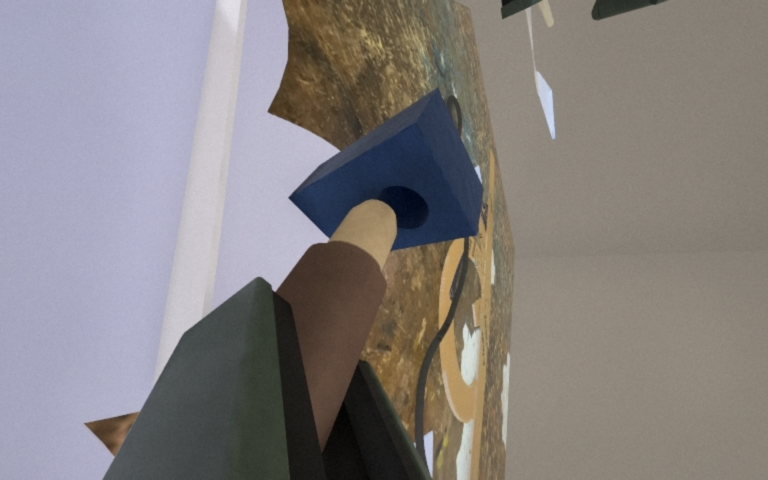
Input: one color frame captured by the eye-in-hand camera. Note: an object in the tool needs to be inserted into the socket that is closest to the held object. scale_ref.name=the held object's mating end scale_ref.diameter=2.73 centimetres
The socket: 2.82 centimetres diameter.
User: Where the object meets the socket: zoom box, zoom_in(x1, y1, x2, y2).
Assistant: zoom_in(250, 130, 530, 410)
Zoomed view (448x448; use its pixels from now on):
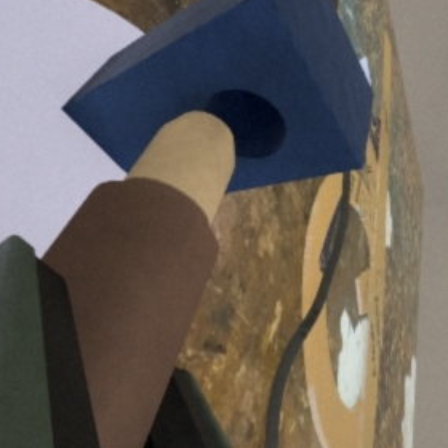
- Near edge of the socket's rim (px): (259, 95)
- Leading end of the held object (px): (206, 133)
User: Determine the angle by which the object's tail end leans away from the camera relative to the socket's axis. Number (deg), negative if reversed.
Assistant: +0.7
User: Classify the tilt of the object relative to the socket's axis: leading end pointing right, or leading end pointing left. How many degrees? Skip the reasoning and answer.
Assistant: 0.2° right
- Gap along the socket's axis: 10 mm
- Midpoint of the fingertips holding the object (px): (77, 361)
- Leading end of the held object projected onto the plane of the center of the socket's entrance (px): (218, 111)
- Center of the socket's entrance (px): (242, 126)
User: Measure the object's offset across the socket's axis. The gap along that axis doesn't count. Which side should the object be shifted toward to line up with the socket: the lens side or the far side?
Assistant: the far side
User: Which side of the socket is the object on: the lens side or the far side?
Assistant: the lens side
